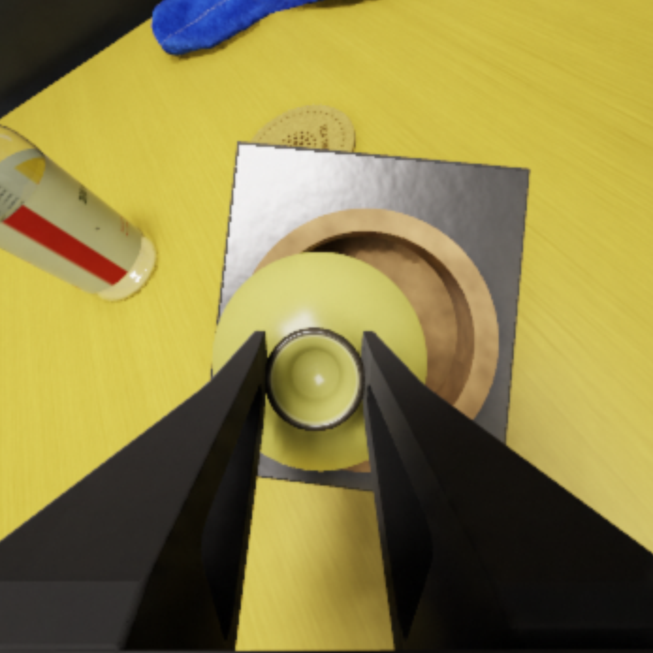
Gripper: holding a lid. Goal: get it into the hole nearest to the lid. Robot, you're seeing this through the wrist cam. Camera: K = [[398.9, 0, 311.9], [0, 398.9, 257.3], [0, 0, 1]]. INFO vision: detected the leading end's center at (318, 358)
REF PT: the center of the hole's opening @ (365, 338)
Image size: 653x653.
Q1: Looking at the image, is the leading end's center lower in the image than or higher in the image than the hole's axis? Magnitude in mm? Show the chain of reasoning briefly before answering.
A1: Leading end at (318, 358), hole at (365, 338)
Gap along the axis ≈ 1.4 mm
Pushed straight in, it lands at (318, 357)
Its miss has a component of 19.4 px down in the image
Scale that way ≈ 2.8 px/mm
Offset = 19.4 / 2.8 = 6.9 mm
Final answer: lower, 6.9 mm

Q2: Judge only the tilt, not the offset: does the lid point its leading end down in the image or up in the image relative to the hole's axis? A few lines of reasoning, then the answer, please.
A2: Leading end at (318, 358)
30 mm back along its center line: (314, 377)
If it were straight, that would be at (315, 380)
The difference has a component of 3.6 px up in the image
At about 3.58 px/mm, that's 3.6 / 3.58 = 1.0 mm
Its back end leans asin(1.0 / 30) = 2° that way, so its leading end points down in the image
Final answer: down
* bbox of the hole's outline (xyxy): [259, 231, 474, 447]
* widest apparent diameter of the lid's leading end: 217 px
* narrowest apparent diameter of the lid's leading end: 212 px
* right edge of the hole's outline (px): (474, 339)
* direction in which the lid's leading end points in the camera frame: [0.05, 0.07, 1.00]
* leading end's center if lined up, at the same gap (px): (365, 339)
